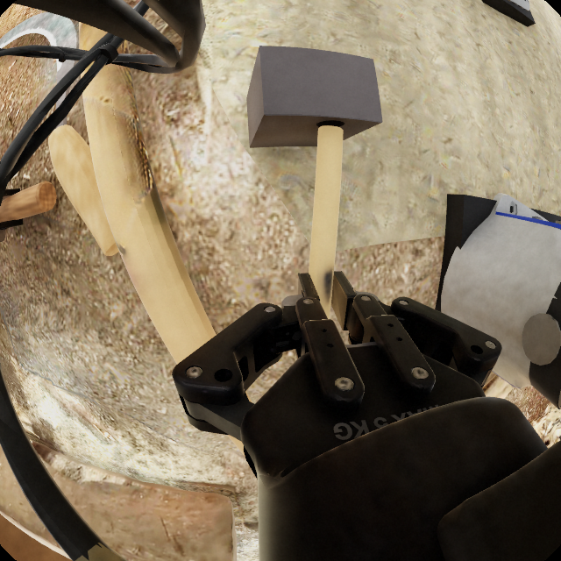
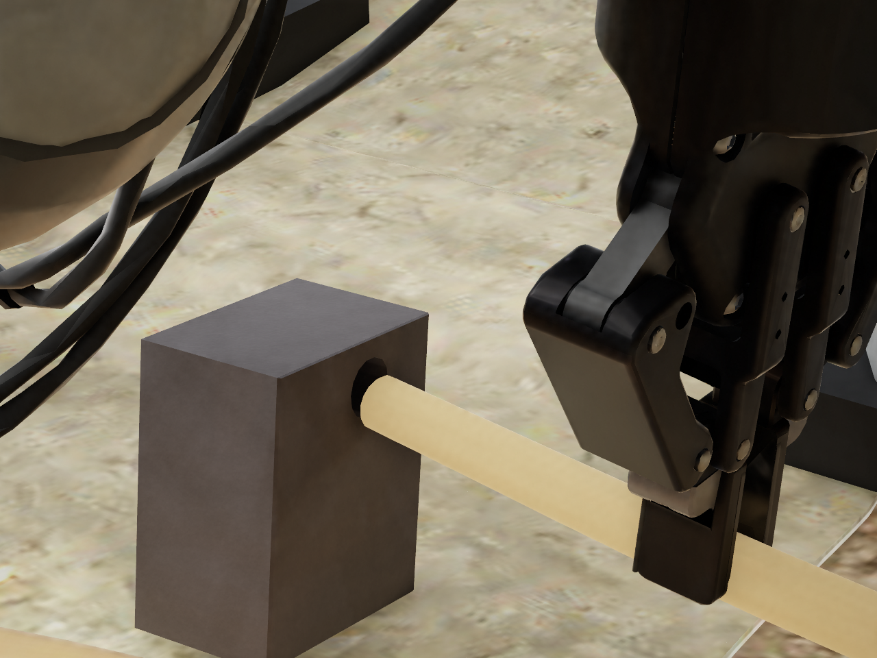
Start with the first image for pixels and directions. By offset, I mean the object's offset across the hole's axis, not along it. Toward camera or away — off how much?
3.7 mm away from the camera.
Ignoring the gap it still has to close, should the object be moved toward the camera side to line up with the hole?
Yes
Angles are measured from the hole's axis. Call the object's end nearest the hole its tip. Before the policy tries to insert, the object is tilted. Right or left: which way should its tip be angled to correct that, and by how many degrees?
Left, 5 degrees
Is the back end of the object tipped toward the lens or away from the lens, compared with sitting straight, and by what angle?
Away from the lens, 5°
